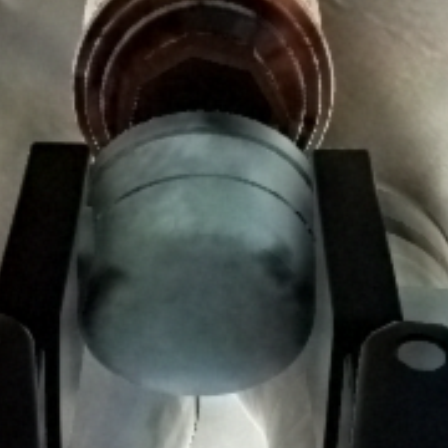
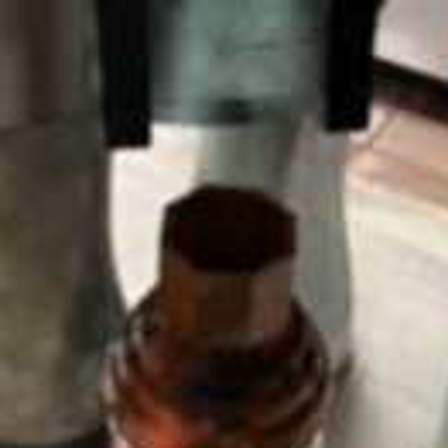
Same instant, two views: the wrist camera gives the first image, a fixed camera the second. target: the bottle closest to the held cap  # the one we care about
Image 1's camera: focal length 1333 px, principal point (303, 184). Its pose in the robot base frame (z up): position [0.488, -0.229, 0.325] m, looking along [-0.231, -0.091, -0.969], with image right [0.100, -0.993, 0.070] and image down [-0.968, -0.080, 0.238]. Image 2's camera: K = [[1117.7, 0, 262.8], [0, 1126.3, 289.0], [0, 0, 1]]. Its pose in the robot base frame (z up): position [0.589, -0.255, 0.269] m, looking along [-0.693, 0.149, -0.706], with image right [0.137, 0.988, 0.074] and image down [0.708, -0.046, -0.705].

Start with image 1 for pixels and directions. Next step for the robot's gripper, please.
Swing the held cap's back end 28.3° up in the image, pivoting on its leading end. Move the held cap 4.4 mm up in the image. Then slide it straight on.
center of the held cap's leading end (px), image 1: (201, 201)
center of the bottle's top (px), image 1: (203, 133)
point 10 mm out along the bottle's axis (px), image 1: (202, 148)
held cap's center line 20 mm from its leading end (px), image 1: (198, 321)
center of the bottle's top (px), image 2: (229, 229)
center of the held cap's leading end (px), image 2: (231, 112)
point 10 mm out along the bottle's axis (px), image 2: (232, 182)
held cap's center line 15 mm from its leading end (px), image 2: (228, 14)
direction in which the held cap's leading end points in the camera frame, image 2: [0.02, 0.95, 0.30]
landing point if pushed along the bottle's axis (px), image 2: (224, 211)
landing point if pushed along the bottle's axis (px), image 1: (201, 164)

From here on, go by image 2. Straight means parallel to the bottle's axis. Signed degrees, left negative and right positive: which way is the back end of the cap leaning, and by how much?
-5.7°

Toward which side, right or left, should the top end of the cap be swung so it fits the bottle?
right

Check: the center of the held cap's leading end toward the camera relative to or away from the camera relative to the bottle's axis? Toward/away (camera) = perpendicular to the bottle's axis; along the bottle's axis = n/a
away

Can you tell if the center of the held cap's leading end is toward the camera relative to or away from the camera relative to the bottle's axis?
away
